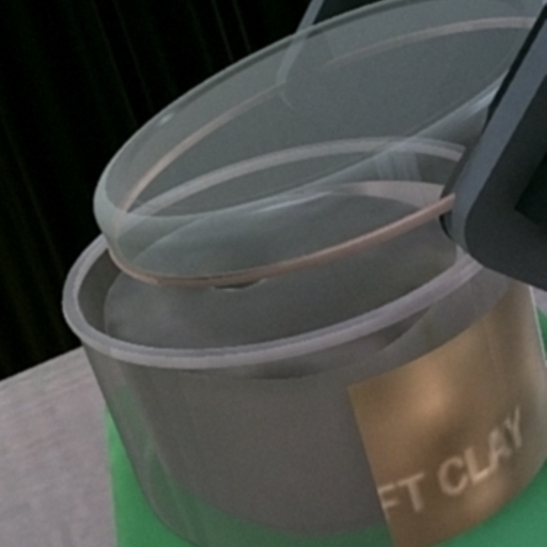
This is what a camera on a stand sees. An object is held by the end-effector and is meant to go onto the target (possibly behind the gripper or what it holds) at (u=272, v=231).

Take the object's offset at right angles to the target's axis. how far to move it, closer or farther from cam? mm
closer, 1.7 mm
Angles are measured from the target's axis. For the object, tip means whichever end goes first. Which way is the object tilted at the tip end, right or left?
Right
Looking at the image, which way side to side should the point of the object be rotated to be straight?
Left
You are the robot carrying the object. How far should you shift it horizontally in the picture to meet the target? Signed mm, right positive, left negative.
-10.2 mm
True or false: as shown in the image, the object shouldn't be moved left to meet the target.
False
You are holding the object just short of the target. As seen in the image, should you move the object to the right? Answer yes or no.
No
